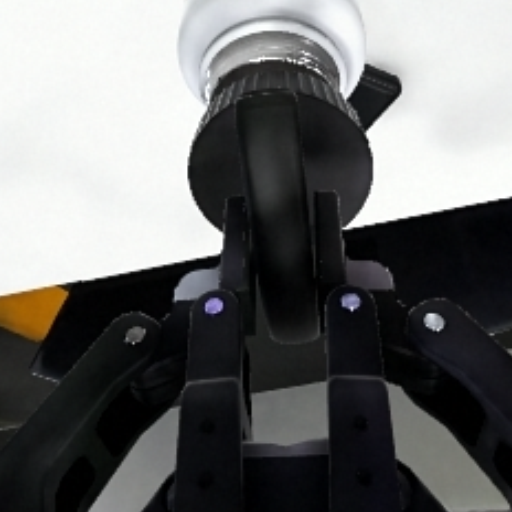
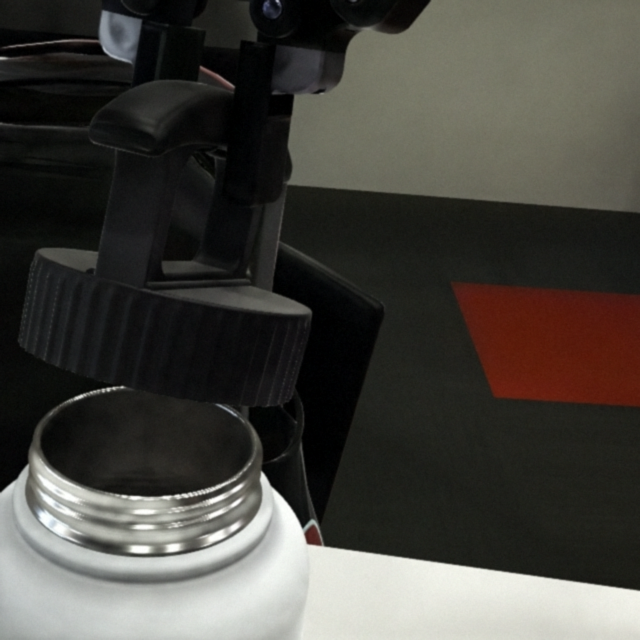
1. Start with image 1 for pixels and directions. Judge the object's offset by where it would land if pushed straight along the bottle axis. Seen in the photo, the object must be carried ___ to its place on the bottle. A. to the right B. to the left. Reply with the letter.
B

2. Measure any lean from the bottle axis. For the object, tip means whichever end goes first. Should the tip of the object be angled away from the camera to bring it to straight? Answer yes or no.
no

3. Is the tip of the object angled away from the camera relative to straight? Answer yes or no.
yes

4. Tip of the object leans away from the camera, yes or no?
Yes

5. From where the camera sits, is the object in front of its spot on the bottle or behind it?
behind
